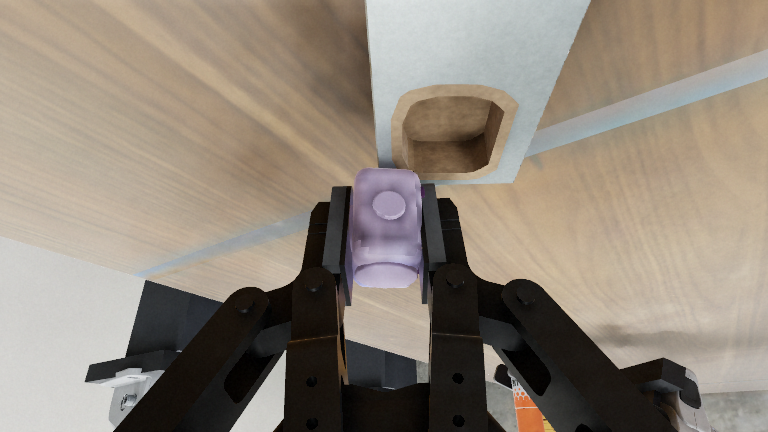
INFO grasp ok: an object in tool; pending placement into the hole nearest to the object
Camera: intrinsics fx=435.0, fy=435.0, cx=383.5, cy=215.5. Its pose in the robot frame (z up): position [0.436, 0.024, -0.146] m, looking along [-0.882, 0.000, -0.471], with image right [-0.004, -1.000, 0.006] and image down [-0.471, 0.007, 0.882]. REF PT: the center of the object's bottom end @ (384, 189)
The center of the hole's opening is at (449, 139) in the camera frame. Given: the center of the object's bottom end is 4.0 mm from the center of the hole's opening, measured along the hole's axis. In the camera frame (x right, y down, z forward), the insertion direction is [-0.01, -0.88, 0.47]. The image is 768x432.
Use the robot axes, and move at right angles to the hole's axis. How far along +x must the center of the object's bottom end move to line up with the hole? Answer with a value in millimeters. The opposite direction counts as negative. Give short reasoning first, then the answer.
Move right ≈ 22.6 mm, along [0.09, -1.00, 0.00]
Move to the far side ≈ -21.8 mm, along [-1.00, -0.09, 0.00]
x: 22.6 × 0.09 + -21.8 × -1.0 = 23.8 mm
Answer: 23.8
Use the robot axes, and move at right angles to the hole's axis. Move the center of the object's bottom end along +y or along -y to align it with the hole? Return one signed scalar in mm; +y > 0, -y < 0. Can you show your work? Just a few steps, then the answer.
Move right ≈ 22.6 mm, along [0.09, -1.00, 0.00]
Move to the far side ≈ -21.8 mm, along [-1.00, -0.09, 0.00]
y: 22.6 × -1.0 + -21.8 × -0.09 = -20.6 mm
Answer: -20.6
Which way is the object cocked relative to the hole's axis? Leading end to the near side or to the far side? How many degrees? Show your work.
Leading end at (384, 189)
30 mm back along its center line: (386, 265)
If it were straight, that would be at (385, 266)
The difference has a component of 0.9 px to the near side
At about 1.14 px/mm, that's 0.9 / 1.14 = 0.8 mm
Its back end leans asin(0.8 / 30) = 2° that way, so its leading end points to the far side
Answer: Far side, 2 degrees
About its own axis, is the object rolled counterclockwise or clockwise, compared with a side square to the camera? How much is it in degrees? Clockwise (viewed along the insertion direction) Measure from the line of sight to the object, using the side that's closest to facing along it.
Clockwise, 4 degrees
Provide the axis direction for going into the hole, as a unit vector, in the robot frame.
[0.00, 0.00, -1.00]
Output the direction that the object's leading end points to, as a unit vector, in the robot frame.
[-0.03, 0.00, -1.00]
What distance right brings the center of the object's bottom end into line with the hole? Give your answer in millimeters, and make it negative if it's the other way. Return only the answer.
22.6
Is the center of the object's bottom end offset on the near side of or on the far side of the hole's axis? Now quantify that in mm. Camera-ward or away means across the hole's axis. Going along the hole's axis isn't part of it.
Far side, 21.8 mm
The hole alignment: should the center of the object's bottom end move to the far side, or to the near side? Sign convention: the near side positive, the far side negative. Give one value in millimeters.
21.8
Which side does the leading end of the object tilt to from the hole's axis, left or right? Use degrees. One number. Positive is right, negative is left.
0
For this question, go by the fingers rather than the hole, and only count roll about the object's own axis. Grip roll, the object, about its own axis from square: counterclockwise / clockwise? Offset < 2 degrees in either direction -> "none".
Clockwise
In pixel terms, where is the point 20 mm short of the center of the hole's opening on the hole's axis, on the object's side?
(454, 193)
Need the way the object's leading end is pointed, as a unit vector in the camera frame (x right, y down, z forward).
[-0.01, -0.87, 0.50]
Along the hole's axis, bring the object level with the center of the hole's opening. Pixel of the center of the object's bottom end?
(384, 180)
